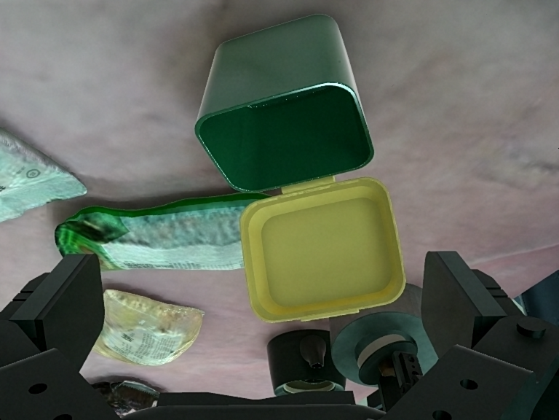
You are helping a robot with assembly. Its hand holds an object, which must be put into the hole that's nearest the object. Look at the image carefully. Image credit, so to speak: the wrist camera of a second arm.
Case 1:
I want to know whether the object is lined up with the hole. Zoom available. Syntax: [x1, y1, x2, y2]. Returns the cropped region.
[310, 260, 450, 400]
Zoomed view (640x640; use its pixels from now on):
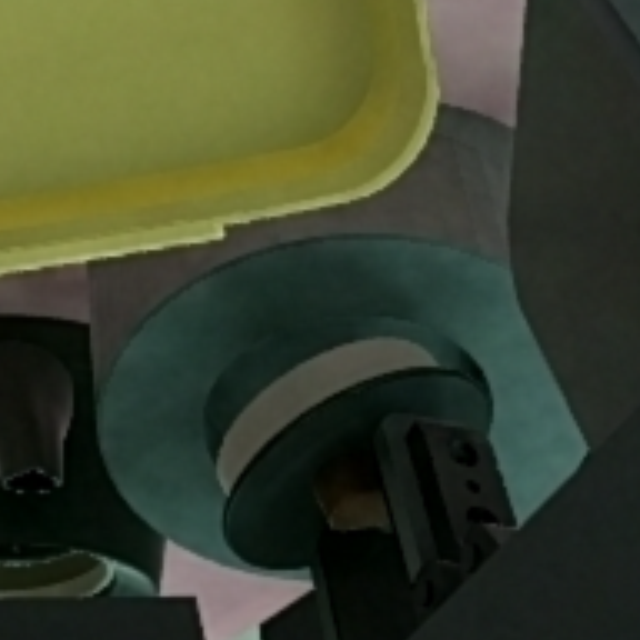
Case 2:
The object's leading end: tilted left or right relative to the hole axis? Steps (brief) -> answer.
Leading end at (326, 420)
20 mm back along its center line: (375, 499)
If it were straight, that would be at (339, 497)
The difference has a component of 35.7 px right
At about 5.12 px/mm, that's 35.7 / 5.12 = 7.0 mm
Its back end leans asin(7.0 / 20) = 20° that way, so its leading end points left
Final answer: left
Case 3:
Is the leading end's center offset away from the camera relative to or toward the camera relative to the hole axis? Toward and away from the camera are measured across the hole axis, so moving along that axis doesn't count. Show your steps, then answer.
Leading end at (326, 420), hole at (347, 419)
Gap along the axis ≈ 15.2 mm
Pushed straight in, it lands at (317, 365)
Its miss has a component of 57.2 px toward the camera
Scale that way ≈ 3.34 px/mm
Offset = 57.2 / 3.34 = 17.1 mm
Final answer: toward
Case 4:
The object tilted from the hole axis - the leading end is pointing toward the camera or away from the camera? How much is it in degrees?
12° toward
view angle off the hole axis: 48°
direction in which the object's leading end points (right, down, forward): [-0.36, -0.60, 0.72]
